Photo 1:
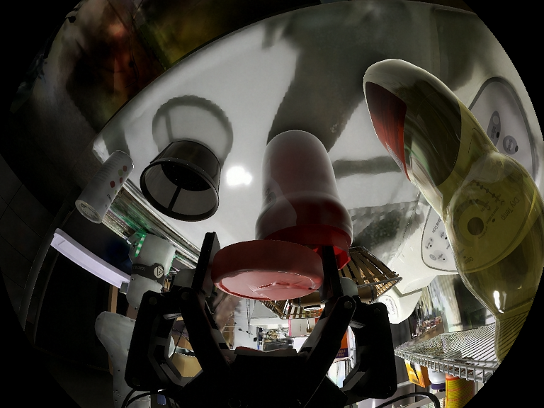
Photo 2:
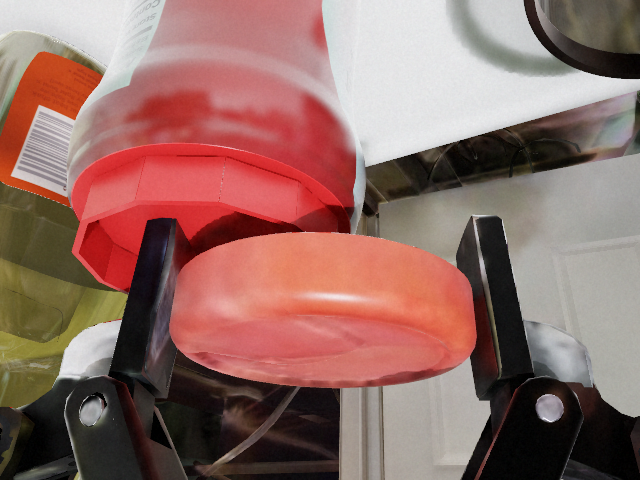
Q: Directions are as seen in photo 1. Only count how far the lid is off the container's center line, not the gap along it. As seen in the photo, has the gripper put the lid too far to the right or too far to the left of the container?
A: It has put it too far to the left.
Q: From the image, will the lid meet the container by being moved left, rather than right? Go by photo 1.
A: No
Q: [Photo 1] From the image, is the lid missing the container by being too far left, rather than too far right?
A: Yes
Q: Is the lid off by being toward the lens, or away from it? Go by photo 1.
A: Toward the lens, 8.9 mm.
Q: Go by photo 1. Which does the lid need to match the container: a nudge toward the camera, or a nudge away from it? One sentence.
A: It needs a nudge away from the camera.
